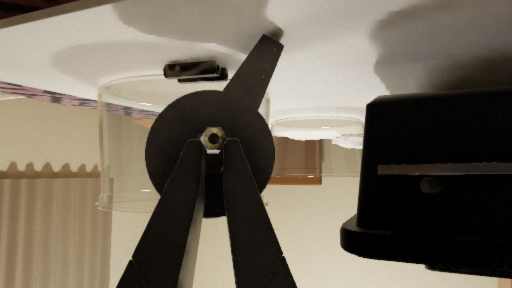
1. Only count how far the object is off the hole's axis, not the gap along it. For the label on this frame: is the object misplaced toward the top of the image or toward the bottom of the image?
Top
